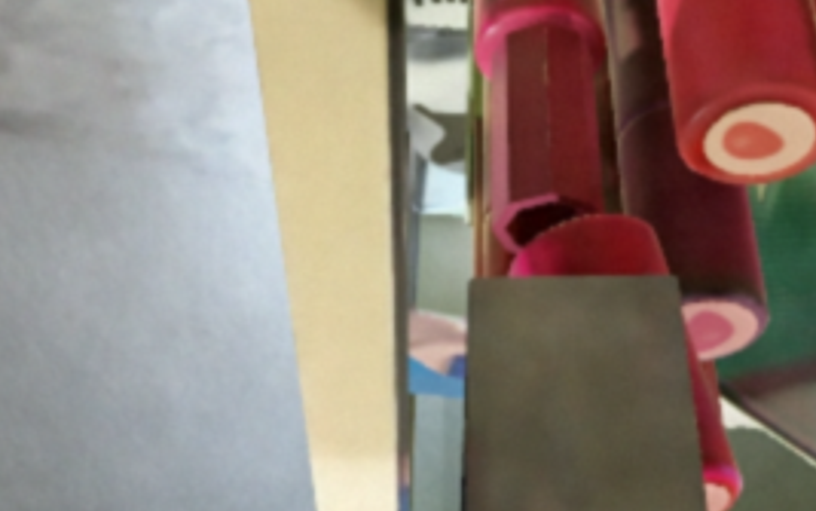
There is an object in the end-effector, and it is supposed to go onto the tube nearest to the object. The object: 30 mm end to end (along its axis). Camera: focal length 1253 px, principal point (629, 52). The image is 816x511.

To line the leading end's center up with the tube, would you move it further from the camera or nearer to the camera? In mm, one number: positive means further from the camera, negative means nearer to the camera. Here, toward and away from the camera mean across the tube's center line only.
0.7

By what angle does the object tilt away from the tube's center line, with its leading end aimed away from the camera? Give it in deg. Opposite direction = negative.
-2

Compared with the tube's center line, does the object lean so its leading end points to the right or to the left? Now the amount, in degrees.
left, 11°
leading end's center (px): (582, 256)
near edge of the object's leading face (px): (581, 214)
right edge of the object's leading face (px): (655, 239)
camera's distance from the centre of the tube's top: 14.5 cm
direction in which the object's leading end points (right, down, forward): [-0.27, -0.73, 0.63]
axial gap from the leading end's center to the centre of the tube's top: 4.6 mm
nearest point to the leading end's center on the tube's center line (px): (550, 262)
